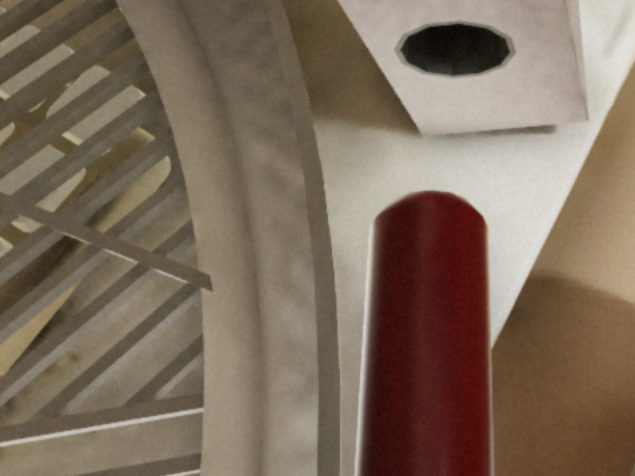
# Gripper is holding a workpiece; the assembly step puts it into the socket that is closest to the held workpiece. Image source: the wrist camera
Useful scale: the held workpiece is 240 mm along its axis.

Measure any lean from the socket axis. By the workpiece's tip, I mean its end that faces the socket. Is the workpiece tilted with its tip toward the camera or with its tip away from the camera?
It's tilted 3° with its tip away from the camera.
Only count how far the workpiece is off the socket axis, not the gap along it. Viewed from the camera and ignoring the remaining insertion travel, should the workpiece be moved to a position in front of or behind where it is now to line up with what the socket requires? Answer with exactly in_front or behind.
in_front
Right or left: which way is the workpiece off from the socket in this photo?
It's off to the left.
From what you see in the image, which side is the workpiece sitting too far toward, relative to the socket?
The left
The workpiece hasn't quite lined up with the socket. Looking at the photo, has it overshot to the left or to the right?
It has overshot to the left.
